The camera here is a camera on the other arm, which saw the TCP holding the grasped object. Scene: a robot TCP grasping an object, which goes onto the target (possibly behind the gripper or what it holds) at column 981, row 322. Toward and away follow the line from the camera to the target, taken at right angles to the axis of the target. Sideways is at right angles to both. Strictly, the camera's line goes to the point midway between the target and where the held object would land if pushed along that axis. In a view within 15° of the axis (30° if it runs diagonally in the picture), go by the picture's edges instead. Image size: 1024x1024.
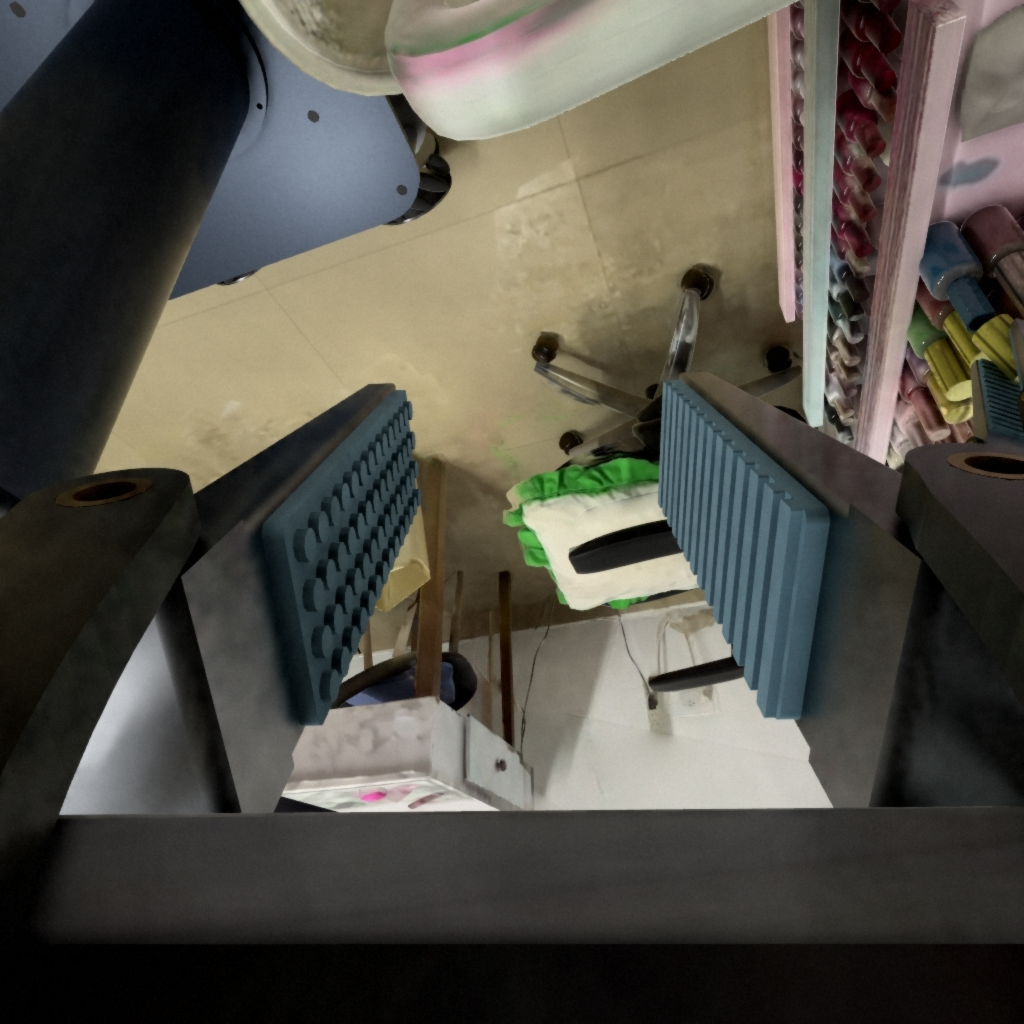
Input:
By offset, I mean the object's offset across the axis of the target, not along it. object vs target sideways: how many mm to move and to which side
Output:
1.8 mm, left
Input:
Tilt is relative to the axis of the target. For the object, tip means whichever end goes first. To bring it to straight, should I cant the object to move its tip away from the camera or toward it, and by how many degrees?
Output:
Tip away from the camera, 16°
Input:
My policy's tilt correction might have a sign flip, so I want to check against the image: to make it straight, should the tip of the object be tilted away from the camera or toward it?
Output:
The tip should be tilted away from the camera.
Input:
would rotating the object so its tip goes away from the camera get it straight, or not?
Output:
yes
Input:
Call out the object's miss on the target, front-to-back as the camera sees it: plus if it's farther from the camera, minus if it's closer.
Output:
+2.1 mm
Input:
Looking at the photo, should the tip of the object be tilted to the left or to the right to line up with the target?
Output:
To the right.
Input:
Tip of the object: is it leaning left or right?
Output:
Left.
